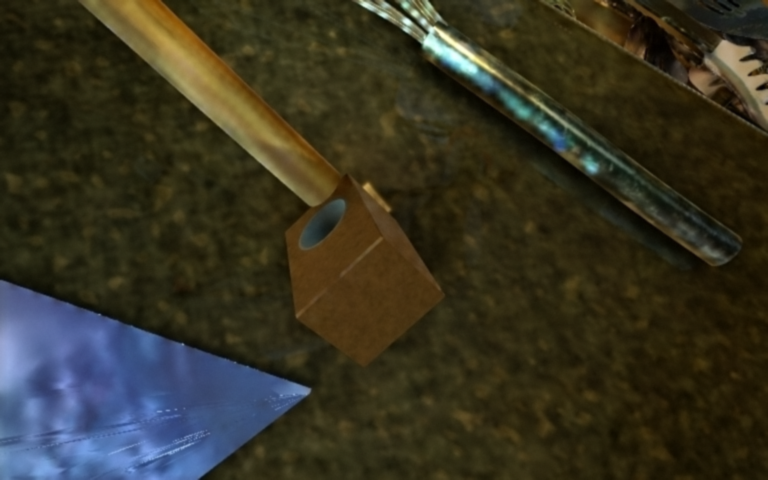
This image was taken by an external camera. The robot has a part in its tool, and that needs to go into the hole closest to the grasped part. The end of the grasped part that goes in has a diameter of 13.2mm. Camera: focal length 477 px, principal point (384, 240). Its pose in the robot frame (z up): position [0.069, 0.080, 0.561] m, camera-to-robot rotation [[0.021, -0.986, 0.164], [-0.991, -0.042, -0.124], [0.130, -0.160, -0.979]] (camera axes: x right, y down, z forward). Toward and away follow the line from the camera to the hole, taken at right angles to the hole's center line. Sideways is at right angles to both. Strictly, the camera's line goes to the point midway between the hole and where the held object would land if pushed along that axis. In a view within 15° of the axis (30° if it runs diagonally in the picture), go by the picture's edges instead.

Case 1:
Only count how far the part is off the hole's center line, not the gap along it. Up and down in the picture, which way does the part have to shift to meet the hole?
Down

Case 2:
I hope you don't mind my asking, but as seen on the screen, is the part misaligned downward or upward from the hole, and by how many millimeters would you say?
Upward, 8 mm

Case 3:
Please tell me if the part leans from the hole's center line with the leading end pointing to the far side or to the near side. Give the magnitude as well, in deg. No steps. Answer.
1 degree to the far side

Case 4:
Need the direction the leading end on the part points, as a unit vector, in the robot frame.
[-0.49, -0.72, -0.49]
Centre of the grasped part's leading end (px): (327, 192)

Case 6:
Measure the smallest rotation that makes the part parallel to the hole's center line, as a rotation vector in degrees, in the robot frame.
[-1, 1, -1]
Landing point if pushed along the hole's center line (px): (338, 202)

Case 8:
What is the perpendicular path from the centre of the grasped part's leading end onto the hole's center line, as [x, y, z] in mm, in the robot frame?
[-6.5, 4.6, -0.1]
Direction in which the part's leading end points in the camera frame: [0.64, 0.59, 0.49]
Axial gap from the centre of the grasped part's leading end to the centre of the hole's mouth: 5 mm
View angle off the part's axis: 70 degrees
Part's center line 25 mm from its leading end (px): (262, 133)
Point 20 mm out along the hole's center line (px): (271, 178)
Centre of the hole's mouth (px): (322, 223)
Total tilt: 1 degree
